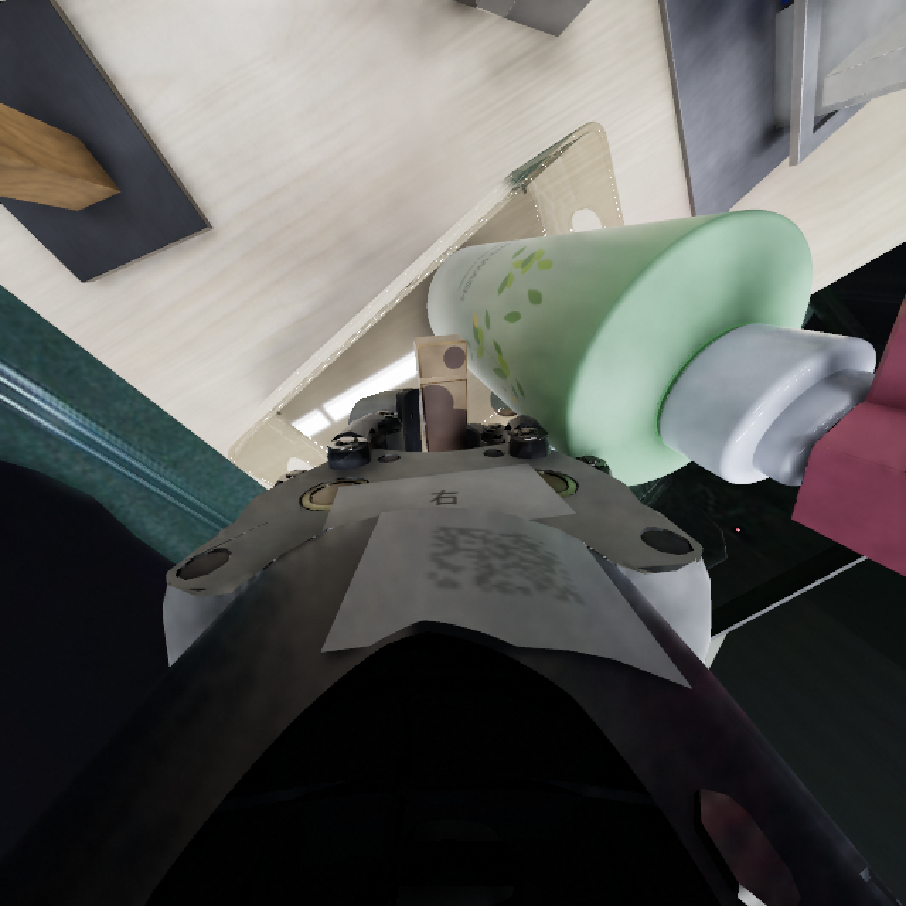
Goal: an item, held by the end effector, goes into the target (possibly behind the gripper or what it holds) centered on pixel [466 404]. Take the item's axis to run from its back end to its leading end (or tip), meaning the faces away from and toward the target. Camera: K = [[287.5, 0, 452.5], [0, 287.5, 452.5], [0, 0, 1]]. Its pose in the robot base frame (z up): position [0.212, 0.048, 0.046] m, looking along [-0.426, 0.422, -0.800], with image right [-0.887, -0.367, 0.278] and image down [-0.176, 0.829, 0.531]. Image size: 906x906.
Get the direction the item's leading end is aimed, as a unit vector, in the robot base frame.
[-0.06, -0.01, -1.00]
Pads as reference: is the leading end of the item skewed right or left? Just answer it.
Left
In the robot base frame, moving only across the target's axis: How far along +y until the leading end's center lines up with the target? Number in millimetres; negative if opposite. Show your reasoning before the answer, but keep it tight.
Move right ≈ 24.7 mm, along [-0.92, -0.38, 0.00]
Move down in the image ≈ 3.0 mm, along [-0.38, 0.92, 0.00]
y: 24.7 × -0.38 + 3.0 × 0.92 = -6.6 mm
Answer: -6.6
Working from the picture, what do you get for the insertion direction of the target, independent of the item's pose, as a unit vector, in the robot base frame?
[0.00, 0.00, -1.00]
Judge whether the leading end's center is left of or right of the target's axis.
Left
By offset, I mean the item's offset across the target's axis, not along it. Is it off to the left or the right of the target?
left
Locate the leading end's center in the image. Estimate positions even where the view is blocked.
(441, 425)
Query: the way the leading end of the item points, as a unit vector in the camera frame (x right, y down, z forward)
[-0.22, -0.53, 0.82]
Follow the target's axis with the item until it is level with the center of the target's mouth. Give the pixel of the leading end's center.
(430, 404)
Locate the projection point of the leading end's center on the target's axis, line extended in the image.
(482, 424)
